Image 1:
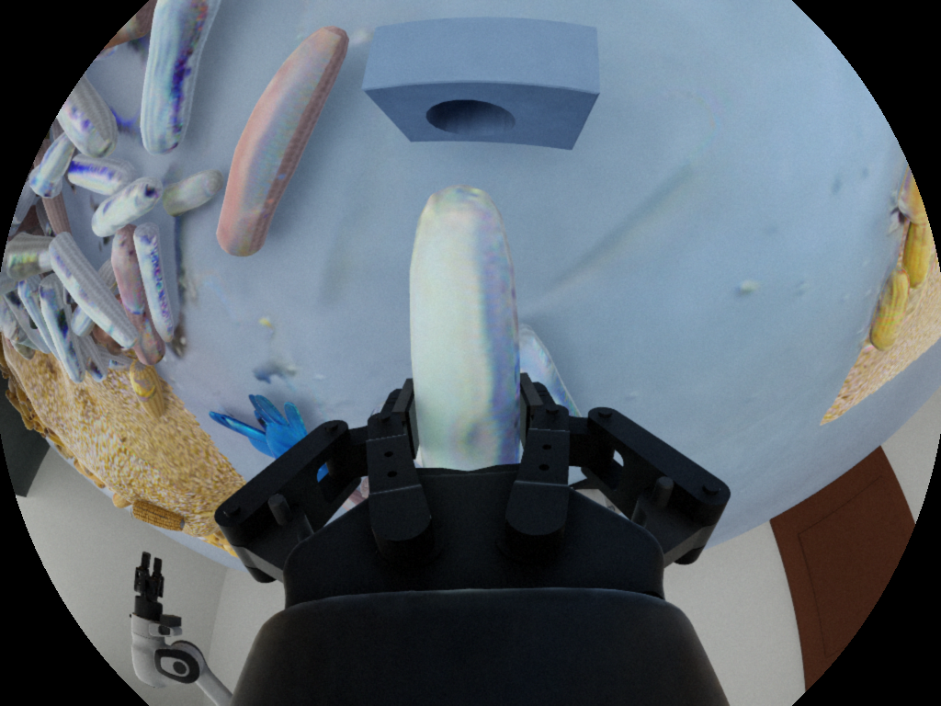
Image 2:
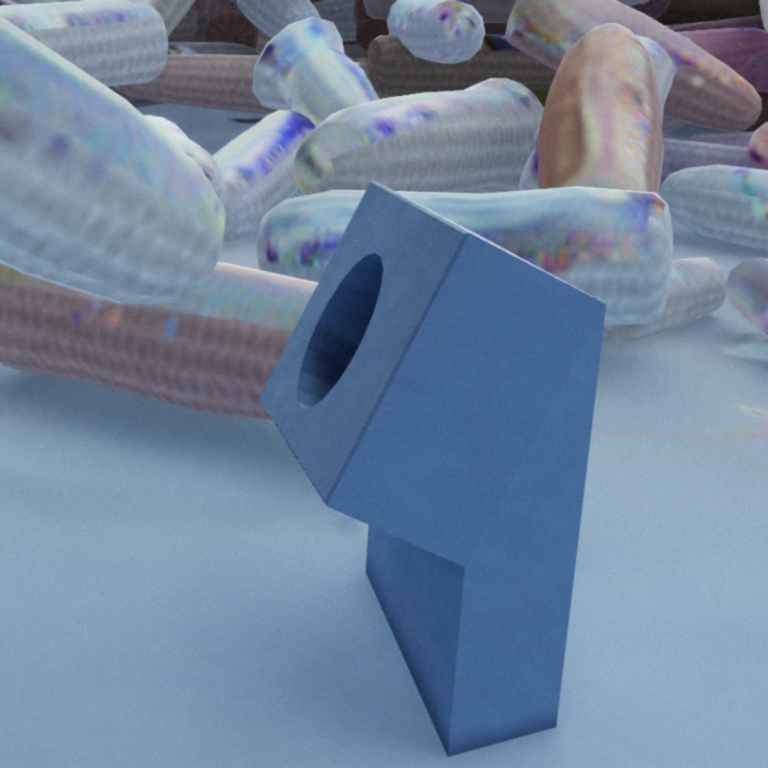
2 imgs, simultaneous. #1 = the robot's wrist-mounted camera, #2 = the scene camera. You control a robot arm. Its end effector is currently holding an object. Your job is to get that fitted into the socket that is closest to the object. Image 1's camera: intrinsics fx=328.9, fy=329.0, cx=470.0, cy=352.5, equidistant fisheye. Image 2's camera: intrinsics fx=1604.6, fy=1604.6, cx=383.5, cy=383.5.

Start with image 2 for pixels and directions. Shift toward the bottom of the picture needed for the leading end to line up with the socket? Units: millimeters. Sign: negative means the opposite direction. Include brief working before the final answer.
Leading end at [207, 262], socket at [338, 330]
Gap along the axis ≈ 33.6 mm
Pushed straight in, it lands at [338, 325]
Its miss has a component of 4.3 px toward the top of the picture
Scale that way ≈ 4.38 px/mm
Offset = 4.3 / 4.38 = 1.0 mm
Final answer: 1.0
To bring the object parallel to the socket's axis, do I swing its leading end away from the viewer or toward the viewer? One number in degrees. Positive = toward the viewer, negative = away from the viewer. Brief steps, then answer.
Leading end at [207, 262]
30 mm back along its center line: [92, 195]
If it were straight, that would be at [84, 202]
The difference has a component of 2.3 px toward the viewer
At about 0.51 px/mm, that's 2.3 / 0.51 = 4.5 mm
Its tail end leans asin(4.5 / 30) = 9° that way, so its leading end points away from the viewer
Final answer: 9
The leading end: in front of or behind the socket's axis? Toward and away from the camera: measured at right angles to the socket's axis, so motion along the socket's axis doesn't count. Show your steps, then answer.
Image 2: leading end at [207, 262], socket at [338, 330]
Image 1: leading end at [458, 188], socket at [470, 119]
Let g be the gap along the axis, d the offset away from image 2's camera, and s the offset downward in image 2
s ≈ -1.0 mm
In image 2 it looks 32.8 mm out along the axis: 0.96 g + 0.28 d = 32.8
In image 1 it looks -2.2 mm across the axis (right is positive): -0.96 d + 0.27 s = -2.2
Solving: g = 33.6 mm, d = 2.0 mm
Final answer: Behind
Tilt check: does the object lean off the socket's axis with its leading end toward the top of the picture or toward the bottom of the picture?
Down
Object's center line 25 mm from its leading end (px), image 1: [461, 245]
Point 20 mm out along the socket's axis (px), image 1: [466, 159]
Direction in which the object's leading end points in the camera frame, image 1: [-0.05, -0.99, -0.16]
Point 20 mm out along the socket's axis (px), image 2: [261, 293]
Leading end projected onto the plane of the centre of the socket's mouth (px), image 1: [465, 118]
